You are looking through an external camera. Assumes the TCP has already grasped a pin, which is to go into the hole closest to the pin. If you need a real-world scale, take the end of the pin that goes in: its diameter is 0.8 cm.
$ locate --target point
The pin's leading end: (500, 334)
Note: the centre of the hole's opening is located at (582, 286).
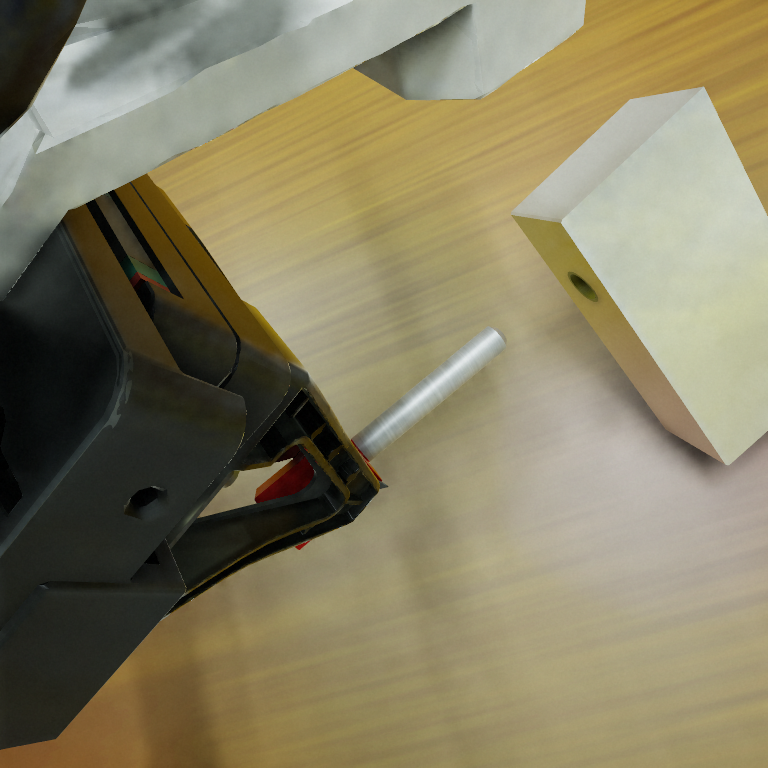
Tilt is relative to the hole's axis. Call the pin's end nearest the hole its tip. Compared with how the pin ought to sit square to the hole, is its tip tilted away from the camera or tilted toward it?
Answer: Away from the camera
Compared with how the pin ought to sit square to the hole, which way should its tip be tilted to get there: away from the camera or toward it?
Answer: Toward it
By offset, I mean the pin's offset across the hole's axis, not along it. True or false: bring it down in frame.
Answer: True
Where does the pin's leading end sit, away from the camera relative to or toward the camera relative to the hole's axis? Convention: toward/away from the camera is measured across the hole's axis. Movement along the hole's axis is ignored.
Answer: away
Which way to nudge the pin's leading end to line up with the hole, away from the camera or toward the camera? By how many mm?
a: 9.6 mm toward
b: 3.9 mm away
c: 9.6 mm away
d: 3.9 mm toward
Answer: a
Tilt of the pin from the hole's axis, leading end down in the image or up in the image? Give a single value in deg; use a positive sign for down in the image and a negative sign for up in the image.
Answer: +3
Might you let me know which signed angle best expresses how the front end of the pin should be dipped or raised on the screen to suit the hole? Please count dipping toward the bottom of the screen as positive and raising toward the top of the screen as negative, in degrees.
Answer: -3°
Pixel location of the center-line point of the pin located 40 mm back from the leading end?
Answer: (387, 427)
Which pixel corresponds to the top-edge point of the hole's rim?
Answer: (570, 274)
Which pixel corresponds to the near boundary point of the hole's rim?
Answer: (586, 283)
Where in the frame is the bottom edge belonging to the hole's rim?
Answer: (594, 299)
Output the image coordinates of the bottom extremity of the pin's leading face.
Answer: (510, 345)
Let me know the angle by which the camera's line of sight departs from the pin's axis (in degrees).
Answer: 74 deg
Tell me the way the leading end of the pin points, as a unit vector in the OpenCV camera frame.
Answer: [0.77, -0.63, 0.08]
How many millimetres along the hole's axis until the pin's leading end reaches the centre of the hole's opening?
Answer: 21.9 mm
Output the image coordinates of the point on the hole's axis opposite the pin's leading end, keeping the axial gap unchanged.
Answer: (519, 345)
